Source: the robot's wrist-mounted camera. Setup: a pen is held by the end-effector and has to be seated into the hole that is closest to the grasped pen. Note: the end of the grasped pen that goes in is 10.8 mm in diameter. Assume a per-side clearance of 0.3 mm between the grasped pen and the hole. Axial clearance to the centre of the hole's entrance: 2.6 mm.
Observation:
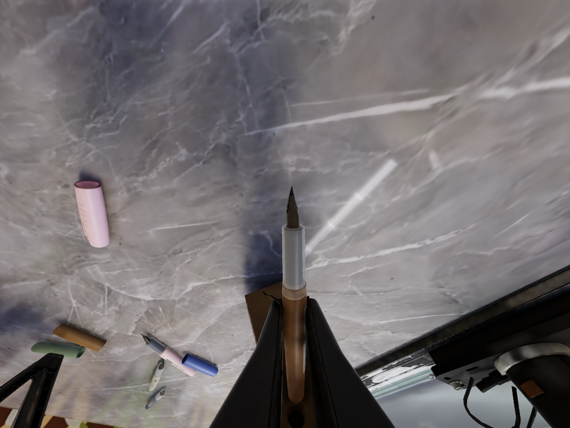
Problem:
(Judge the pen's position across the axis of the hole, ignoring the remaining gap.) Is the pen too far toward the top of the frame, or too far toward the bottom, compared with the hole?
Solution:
Too far toward the top
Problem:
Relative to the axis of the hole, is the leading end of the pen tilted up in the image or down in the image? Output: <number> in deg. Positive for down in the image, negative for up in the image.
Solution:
12
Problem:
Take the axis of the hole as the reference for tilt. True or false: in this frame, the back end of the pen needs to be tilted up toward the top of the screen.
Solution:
False
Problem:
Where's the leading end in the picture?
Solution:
[296, 394]
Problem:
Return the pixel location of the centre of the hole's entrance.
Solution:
[296, 413]
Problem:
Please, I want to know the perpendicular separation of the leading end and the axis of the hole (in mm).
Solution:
7.2 mm
